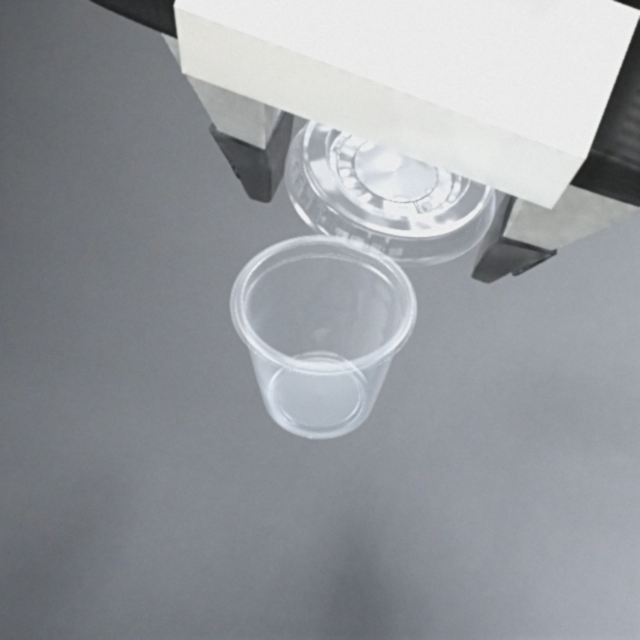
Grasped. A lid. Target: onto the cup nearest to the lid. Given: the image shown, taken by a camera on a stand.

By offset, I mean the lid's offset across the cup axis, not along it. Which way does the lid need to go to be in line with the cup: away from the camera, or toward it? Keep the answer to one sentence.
It needs to go toward the camera.
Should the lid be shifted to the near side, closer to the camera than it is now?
Yes
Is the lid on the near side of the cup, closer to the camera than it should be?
No
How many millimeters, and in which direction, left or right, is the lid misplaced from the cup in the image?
13 mm, right
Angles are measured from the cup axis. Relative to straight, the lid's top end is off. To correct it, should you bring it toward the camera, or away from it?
away
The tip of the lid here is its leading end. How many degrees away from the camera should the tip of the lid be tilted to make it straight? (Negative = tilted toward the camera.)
-2°
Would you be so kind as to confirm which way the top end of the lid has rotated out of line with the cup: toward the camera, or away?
Toward
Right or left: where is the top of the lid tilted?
right
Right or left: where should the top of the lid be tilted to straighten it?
left
